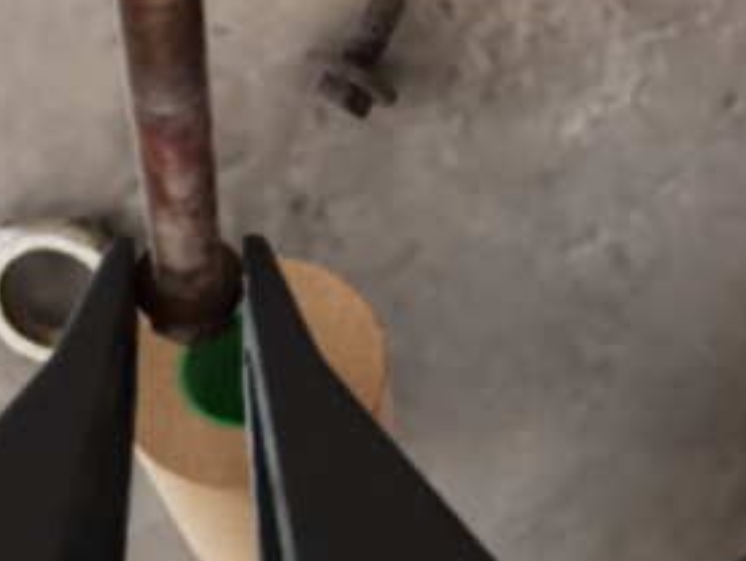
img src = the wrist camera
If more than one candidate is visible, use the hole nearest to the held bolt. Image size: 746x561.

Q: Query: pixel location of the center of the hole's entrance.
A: (247, 365)
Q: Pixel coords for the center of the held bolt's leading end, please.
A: (192, 313)
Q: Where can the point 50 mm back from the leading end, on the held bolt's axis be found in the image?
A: (169, 94)
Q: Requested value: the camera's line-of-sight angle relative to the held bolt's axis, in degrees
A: 33.1 degrees
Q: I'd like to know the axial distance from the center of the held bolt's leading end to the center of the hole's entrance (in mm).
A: 21 mm
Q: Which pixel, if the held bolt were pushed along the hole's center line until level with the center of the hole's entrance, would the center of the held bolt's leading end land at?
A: (214, 373)
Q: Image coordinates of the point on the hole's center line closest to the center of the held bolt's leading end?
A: (228, 304)
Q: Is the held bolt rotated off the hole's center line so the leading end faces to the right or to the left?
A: Left
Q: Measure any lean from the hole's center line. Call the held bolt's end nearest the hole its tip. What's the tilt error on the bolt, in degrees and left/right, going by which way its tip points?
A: 7.3° left
